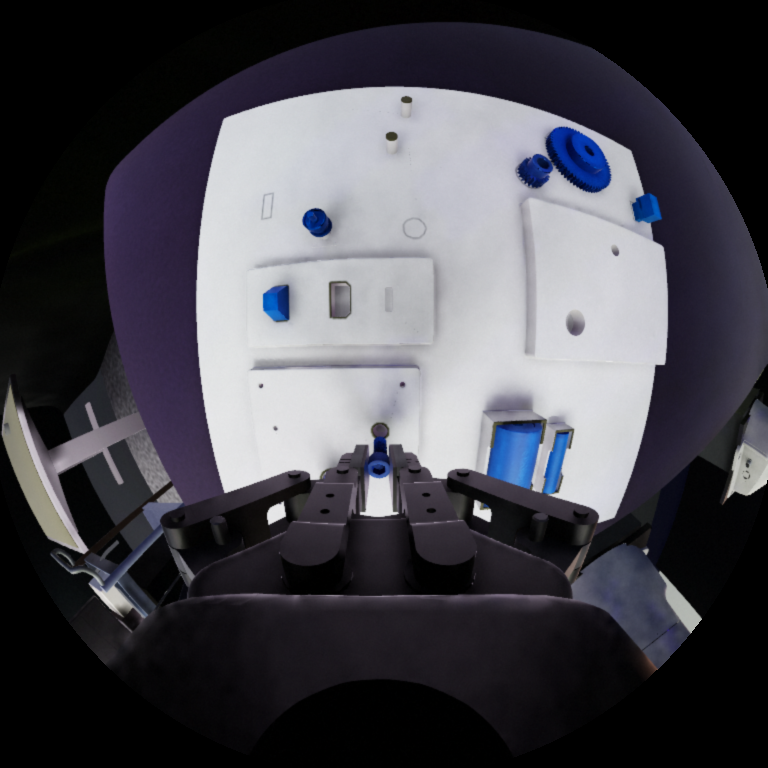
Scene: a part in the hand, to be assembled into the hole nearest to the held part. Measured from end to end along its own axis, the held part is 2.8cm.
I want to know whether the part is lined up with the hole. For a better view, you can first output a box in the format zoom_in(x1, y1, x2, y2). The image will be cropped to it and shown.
zoom_in(330, 400, 430, 500)
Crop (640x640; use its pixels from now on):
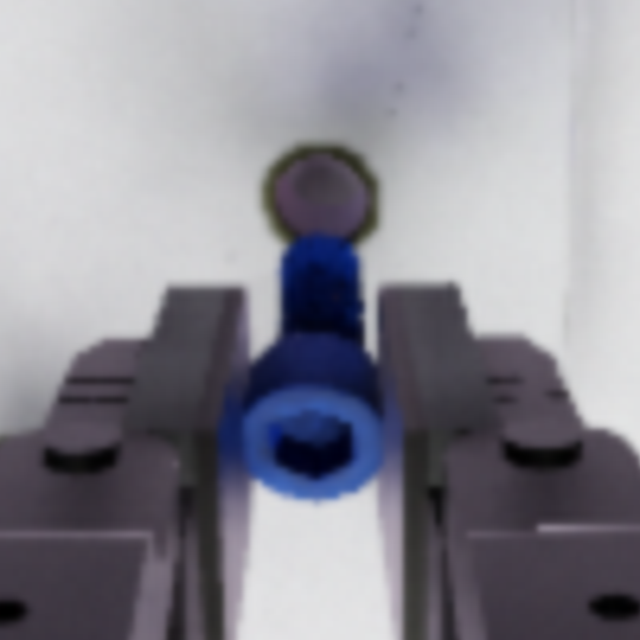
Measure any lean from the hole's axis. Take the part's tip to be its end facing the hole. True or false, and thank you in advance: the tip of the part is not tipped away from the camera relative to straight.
True
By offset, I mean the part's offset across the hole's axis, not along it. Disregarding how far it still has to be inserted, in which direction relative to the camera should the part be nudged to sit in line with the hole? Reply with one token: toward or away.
toward
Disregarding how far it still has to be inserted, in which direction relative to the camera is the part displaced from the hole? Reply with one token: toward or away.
away
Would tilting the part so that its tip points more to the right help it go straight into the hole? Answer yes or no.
yes
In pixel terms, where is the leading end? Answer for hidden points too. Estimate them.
[320, 265]
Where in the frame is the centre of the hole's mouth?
[322, 201]
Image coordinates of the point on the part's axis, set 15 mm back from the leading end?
[317, 354]
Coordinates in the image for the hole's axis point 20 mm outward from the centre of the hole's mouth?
[312, 287]
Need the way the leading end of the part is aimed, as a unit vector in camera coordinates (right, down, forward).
[0.01, -0.34, 0.94]
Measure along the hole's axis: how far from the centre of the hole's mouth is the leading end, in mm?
3.8 mm
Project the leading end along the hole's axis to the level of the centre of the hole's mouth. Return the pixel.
[322, 249]
